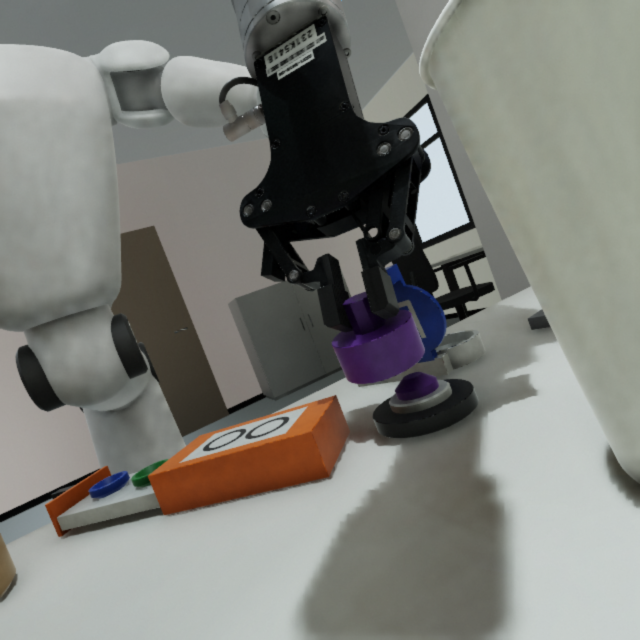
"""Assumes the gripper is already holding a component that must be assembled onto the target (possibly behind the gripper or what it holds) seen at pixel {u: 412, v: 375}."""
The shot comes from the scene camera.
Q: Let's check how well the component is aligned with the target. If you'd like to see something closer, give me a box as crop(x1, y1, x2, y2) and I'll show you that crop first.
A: crop(300, 270, 450, 420)
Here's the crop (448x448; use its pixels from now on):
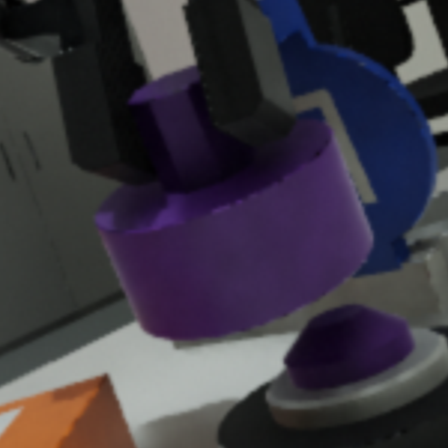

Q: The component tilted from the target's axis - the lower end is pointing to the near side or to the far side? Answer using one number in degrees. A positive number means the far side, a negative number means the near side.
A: +9

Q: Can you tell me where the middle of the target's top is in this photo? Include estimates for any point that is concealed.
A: (335, 315)

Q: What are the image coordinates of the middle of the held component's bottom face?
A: (253, 276)

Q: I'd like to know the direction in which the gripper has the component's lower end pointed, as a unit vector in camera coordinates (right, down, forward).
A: [0.39, 0.90, 0.21]

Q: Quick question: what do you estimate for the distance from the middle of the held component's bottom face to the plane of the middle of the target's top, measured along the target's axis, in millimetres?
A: 10.5

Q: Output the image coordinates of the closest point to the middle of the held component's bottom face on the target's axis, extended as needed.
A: (311, 252)

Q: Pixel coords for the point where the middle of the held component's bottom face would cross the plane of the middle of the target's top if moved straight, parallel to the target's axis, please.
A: (276, 340)
